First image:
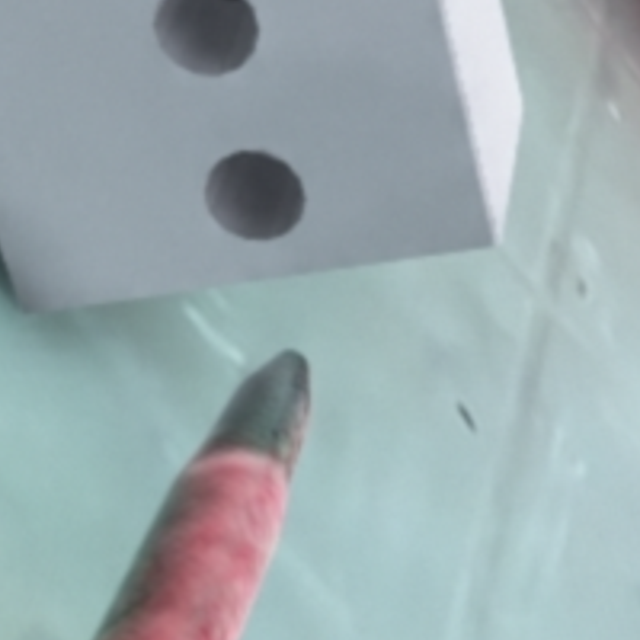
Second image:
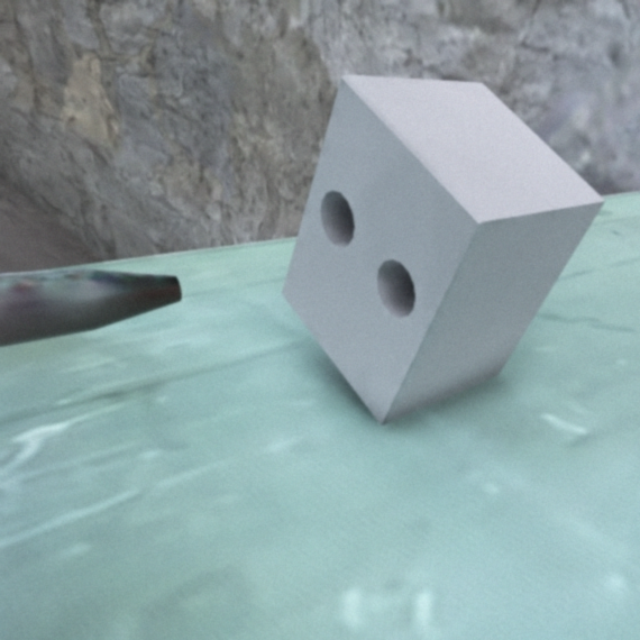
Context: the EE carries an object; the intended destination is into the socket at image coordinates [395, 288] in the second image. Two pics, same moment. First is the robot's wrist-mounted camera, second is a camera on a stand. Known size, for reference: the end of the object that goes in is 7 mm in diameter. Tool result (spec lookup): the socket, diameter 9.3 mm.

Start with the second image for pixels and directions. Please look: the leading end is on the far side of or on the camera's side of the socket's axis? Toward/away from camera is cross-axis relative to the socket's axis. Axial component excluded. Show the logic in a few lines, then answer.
The second image: leading end at (177, 288), socket at (395, 288)
The first image: leading end at (290, 366), socket at (254, 196)
Let g be the gap along the axis, d the offset away from the second image's camera, and s the offset downward in the second image
s ≈ -5.9 mm
In the second image it looks 22.4 mm out along the axis: 0.81 g + 0.58 d + 0.02 s = 22.4
In the first image it looks 7.0 mm across the axis (right is positive): -0.99 d - 0.15 s = 7.0
Solving: g = 32.2 mm, d = -6.2 mm
Answer: camera's side
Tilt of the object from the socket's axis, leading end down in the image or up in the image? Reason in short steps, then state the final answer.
Leading end at (177, 288)
10 mm back along its center line: (63, 302)
If it were straight, that would be at (68, 309)
The difference has a component of 8.2 px up in the image
At about 10.4 px/mm, that's 8.2 / 10.4 = 0.8 mm
Its rear end leans asin(0.8 / 10) = 5° that way, so its leading end points down in the image
Answer: down
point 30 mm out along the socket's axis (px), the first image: (193, 371)
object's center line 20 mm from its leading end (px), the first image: (234, 485)
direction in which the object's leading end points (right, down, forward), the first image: [0.15, -0.45, 0.88]
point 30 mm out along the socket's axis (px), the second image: (191, 339)
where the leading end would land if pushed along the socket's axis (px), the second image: (410, 245)
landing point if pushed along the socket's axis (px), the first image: (344, 176)
